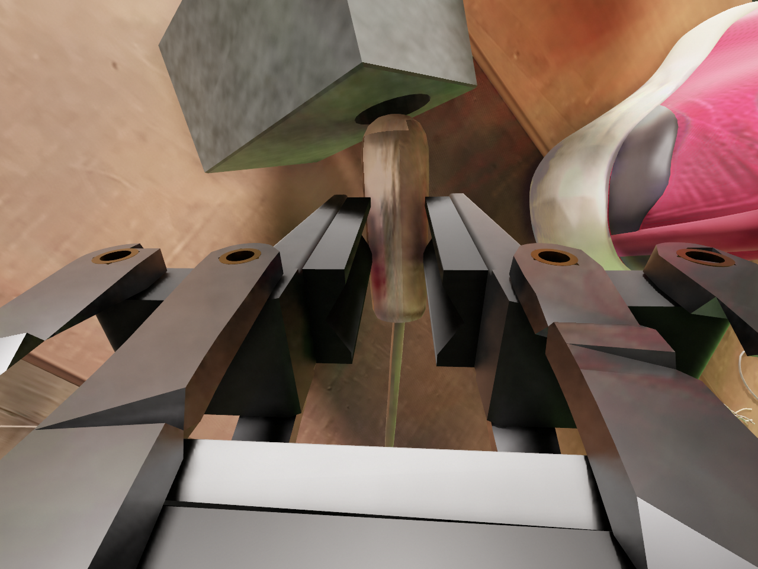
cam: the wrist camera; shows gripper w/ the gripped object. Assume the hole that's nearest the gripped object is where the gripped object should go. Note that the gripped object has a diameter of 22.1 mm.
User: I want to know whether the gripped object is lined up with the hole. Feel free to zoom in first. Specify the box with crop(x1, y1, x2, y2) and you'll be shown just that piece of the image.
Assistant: crop(270, 70, 580, 380)
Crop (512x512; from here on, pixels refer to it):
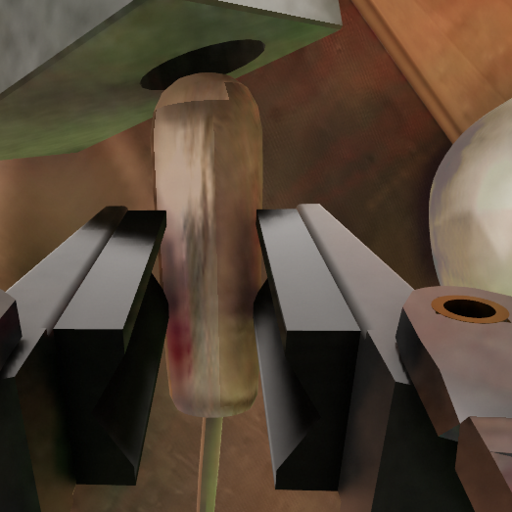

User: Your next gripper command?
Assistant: Swing the gripped object's rear end 12.0 deg right, pivoting on its leading end. Move the gripped object 3 mm towards the camera. Then guide it straight in.

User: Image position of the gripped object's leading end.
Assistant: (204, 76)

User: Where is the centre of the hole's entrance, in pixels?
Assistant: (201, 67)

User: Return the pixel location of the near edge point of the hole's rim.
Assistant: (197, 48)

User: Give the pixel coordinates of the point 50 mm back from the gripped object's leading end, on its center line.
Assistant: (211, 328)

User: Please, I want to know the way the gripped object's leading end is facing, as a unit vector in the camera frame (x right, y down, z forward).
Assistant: [-0.04, -0.97, -0.25]

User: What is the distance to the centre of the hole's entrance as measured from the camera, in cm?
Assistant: 11.6 cm

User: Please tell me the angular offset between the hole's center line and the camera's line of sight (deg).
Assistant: 76.8 deg

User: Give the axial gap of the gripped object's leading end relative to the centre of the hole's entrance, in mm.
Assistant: 1 mm

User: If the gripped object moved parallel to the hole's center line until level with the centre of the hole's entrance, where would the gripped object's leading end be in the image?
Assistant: (203, 71)

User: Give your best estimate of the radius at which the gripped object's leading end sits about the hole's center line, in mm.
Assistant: 3 mm
